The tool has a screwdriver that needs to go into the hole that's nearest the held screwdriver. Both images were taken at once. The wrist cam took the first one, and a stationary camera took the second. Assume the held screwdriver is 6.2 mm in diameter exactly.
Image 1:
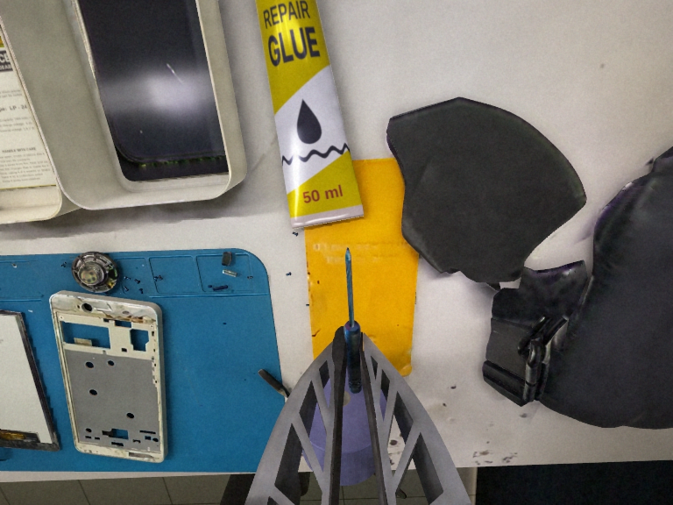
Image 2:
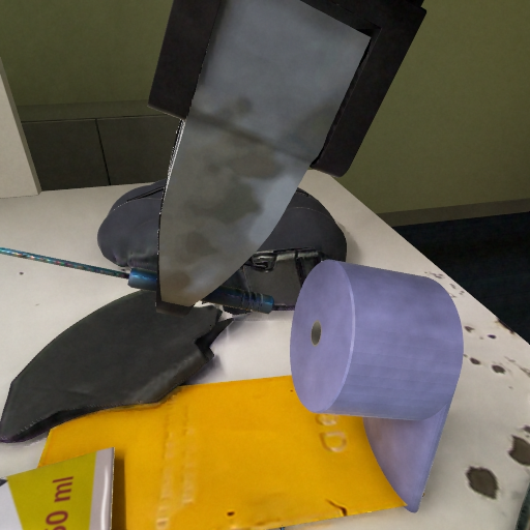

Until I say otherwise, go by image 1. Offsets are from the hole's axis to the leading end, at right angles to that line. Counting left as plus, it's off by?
-6.8 mm
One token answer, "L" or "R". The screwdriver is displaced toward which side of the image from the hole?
R
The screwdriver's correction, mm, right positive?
-6.8 mm
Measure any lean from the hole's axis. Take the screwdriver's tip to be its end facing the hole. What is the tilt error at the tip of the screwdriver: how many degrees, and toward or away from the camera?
4° away from the camera
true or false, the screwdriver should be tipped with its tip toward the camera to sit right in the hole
true
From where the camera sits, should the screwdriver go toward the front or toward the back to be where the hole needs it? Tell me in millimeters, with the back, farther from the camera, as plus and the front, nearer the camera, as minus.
+4.0 mm
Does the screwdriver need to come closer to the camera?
No.
